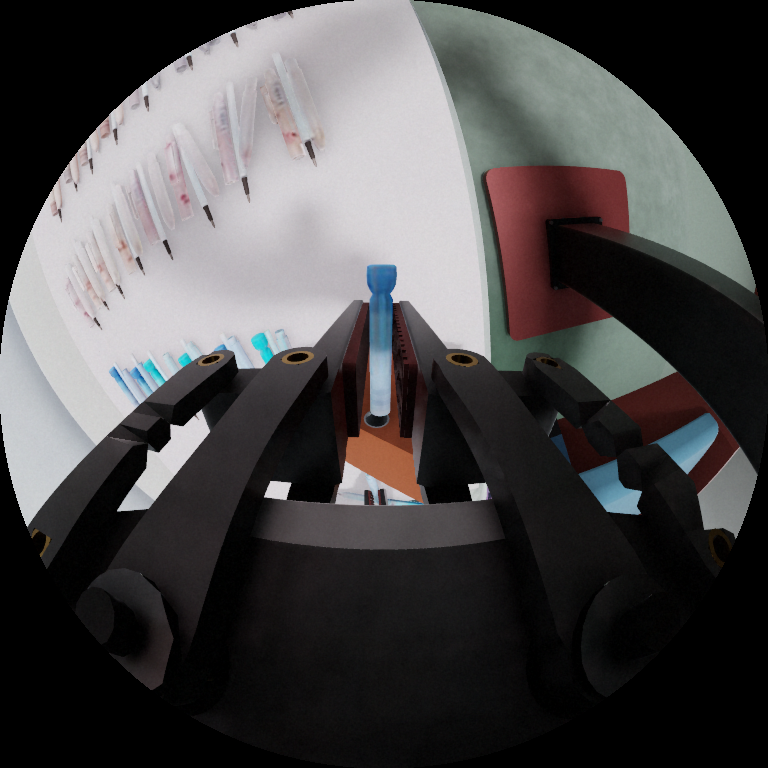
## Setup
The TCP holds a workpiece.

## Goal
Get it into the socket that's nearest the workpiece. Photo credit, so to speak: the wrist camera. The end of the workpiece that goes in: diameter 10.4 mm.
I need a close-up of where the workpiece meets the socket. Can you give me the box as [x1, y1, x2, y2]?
[310, 320, 440, 450]
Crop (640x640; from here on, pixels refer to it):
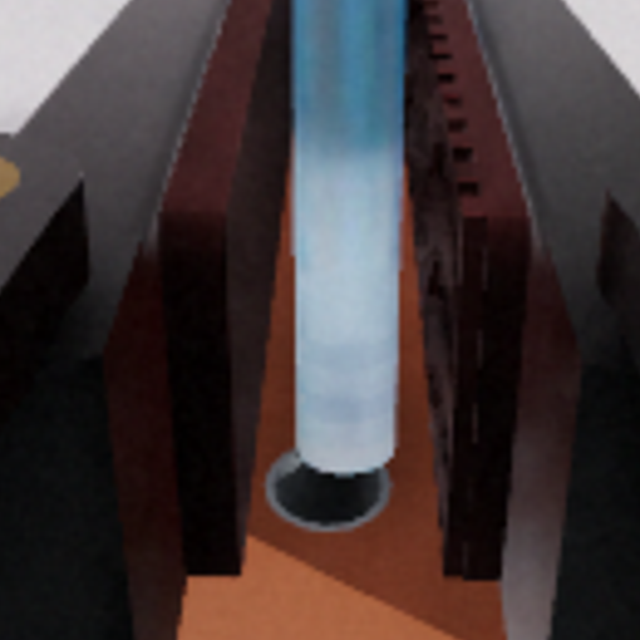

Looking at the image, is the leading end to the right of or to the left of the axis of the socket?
Right

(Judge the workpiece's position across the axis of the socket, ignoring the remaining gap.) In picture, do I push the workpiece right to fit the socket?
No

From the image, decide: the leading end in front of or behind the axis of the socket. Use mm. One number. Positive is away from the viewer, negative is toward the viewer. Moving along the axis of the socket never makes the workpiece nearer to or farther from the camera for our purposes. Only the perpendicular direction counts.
3.6

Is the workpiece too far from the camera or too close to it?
Too far from the camera, by 3.6 mm.

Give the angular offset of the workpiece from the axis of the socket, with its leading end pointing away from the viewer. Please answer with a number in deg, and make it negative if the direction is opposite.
-11.7

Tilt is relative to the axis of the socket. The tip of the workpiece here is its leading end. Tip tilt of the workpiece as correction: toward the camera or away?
As correction, the tip should be tilted 11.7° away from the camera.

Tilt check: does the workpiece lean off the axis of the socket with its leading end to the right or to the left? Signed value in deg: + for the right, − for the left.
0.4

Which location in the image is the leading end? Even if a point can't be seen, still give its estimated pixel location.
[345, 447]

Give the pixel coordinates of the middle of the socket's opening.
[327, 485]

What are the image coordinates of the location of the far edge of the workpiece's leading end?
[345, 422]

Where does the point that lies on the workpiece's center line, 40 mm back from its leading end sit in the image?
[348, 92]

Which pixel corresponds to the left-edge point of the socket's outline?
[272, 484]

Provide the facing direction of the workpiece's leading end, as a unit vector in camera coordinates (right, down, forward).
[-0.01, 0.90, 0.44]

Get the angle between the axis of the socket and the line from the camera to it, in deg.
44.7°

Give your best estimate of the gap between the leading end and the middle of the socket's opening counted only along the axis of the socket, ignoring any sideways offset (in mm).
2.2 mm

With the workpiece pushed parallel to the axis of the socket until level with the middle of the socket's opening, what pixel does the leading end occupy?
[345, 462]

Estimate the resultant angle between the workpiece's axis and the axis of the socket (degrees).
11.7°
